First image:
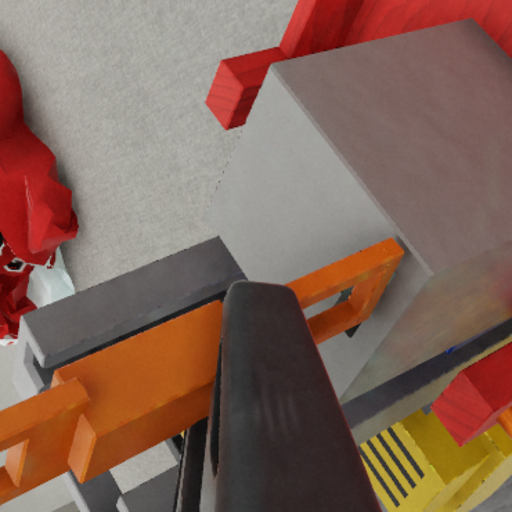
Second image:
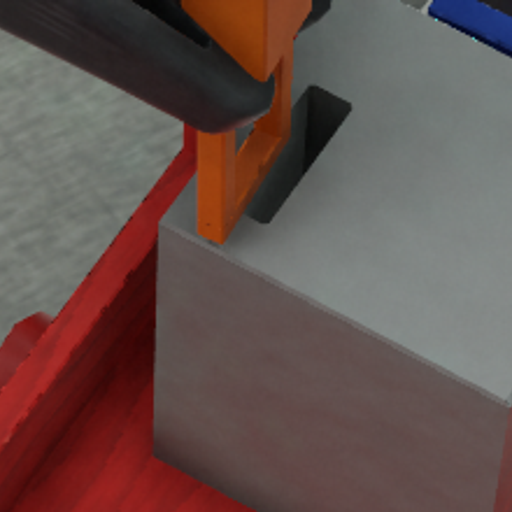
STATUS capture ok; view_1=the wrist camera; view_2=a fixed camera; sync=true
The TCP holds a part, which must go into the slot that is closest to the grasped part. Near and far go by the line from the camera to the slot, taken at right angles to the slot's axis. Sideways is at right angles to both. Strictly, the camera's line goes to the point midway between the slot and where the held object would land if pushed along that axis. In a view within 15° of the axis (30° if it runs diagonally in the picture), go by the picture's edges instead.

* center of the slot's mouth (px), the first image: (361, 292)
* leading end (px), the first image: (380, 278)
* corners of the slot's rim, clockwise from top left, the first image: (374, 243), (396, 272), (350, 339), (330, 311)
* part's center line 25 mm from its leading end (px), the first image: (234, 348)
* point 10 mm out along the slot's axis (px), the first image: (307, 316)
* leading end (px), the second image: (244, 185)
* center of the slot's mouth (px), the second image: (289, 153)
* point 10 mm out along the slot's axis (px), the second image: (293, 95)
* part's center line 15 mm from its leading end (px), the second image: (245, 95)
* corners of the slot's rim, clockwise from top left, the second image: (310, 82), (355, 105), (266, 226), (222, 202)
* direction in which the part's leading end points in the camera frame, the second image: [-0.01, 0.51, 0.86]
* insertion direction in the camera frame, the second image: [-0.03, 0.49, 0.87]
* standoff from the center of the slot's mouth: 1 mm
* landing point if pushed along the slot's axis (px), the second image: (243, 190)
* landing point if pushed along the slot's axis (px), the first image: (385, 276)
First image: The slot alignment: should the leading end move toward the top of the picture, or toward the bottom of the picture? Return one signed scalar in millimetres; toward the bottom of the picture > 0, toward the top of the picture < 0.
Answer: 1
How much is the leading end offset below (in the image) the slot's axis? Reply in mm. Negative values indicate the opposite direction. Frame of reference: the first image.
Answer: -1
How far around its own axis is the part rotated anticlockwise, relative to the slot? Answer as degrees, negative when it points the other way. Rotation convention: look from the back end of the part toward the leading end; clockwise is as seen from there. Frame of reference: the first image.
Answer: 4.2
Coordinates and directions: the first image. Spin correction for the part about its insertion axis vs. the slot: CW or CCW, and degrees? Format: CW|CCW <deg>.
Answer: CW 4.2
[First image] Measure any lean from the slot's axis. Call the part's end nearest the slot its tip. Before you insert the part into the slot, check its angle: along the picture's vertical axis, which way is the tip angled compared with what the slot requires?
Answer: Up
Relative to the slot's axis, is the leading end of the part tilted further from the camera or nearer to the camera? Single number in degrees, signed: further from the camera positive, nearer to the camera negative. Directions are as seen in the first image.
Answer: 0.3
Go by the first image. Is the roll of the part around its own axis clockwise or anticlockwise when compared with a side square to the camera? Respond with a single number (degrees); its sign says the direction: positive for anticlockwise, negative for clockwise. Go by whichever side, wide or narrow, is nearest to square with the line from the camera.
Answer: 24.0
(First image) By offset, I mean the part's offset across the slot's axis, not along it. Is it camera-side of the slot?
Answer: Yes.
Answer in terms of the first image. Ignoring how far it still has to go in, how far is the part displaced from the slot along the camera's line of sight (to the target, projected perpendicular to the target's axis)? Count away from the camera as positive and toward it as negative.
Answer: -6 mm
